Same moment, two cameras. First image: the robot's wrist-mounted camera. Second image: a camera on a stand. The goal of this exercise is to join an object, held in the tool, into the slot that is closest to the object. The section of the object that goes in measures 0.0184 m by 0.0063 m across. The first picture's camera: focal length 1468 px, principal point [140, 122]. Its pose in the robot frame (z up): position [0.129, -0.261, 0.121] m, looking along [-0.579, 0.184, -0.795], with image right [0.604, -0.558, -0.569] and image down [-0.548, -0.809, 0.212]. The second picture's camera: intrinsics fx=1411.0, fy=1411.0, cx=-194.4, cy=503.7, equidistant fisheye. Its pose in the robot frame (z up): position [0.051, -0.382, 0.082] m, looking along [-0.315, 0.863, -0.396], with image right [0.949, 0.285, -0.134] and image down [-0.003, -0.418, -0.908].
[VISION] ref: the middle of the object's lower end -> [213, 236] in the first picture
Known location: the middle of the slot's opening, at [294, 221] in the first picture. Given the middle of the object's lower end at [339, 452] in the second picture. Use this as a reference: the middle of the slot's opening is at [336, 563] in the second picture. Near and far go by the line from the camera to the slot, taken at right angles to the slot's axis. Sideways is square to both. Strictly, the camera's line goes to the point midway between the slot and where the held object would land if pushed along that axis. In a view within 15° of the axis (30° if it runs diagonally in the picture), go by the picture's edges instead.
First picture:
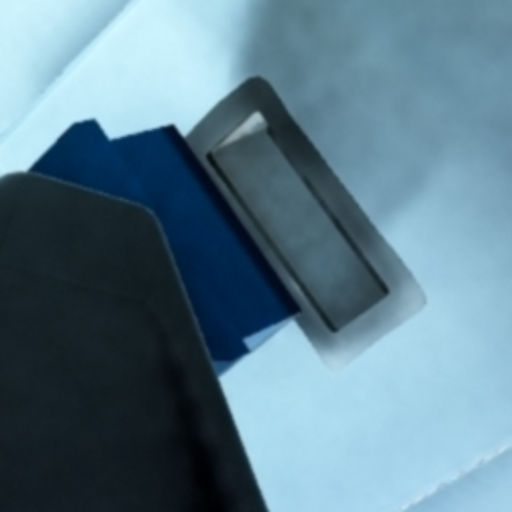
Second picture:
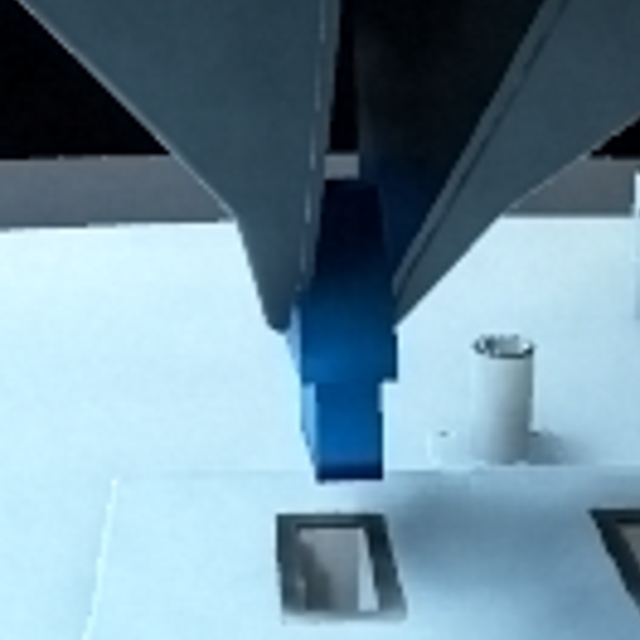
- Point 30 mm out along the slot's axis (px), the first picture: [86, 335]
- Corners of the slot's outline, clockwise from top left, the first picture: [203, 154], [257, 107], [392, 293], [332, 335]
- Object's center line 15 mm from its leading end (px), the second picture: [335, 304]
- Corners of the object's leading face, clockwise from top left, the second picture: [300, 427], [358, 424], [382, 480], [317, 483]
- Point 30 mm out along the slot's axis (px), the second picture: [338, 275]
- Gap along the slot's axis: 11.3 mm
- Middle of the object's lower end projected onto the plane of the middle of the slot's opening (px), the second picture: [337, 553]
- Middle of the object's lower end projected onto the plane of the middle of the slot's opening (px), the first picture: [282, 201]

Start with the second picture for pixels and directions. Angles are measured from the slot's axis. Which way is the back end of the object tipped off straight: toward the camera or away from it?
The back end is tipped away from the camera.

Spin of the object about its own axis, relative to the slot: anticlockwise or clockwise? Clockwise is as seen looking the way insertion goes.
Anticlockwise

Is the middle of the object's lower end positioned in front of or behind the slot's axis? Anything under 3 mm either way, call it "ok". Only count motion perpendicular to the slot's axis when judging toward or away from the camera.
ok
